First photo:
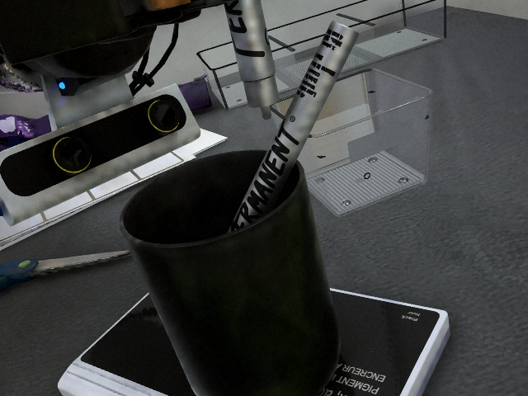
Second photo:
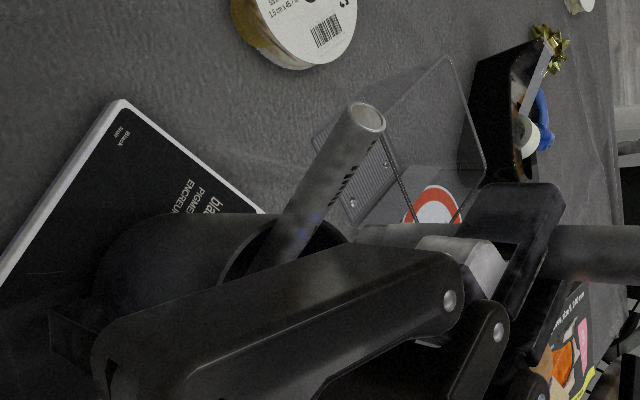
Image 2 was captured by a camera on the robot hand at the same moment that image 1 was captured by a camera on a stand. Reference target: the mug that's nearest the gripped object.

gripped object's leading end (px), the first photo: (267, 119)
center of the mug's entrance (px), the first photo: (211, 191)
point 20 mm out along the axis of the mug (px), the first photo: (197, 150)
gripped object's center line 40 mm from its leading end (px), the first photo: (245, 18)
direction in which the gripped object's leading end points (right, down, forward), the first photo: [0.21, 0.89, 0.40]
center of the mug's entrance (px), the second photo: (298, 322)
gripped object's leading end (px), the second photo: (354, 242)
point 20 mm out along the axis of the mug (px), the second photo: (337, 332)
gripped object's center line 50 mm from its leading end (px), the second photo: (485, 248)
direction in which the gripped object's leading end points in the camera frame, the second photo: [-0.66, 0.03, 0.75]
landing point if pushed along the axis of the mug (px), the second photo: (300, 238)
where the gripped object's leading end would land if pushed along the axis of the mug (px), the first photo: (282, 177)
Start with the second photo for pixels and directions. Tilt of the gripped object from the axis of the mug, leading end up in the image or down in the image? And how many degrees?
down, 1 degree
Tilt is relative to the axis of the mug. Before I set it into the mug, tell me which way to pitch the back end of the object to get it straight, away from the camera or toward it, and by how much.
Away from the camera by 4°
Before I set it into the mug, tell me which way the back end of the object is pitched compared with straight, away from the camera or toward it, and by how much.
Toward the camera by 4°
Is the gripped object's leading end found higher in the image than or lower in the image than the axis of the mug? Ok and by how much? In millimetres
higher, 31.3 mm
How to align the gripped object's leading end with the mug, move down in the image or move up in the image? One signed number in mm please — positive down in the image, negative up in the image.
+31.3
